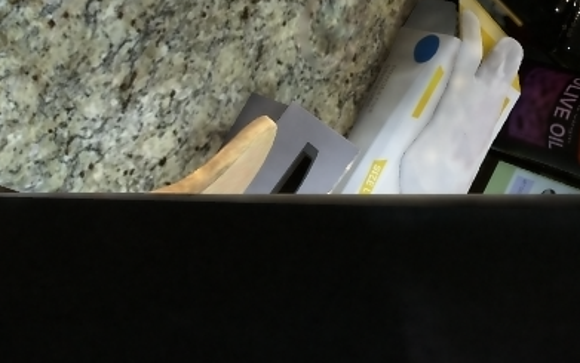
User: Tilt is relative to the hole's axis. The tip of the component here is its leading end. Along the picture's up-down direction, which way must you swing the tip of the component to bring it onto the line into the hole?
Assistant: Downward
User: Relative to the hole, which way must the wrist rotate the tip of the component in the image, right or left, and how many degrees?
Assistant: Left, 7 degrees
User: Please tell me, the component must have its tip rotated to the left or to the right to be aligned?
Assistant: To the left.
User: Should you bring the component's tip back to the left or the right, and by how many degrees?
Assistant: The left, 7°
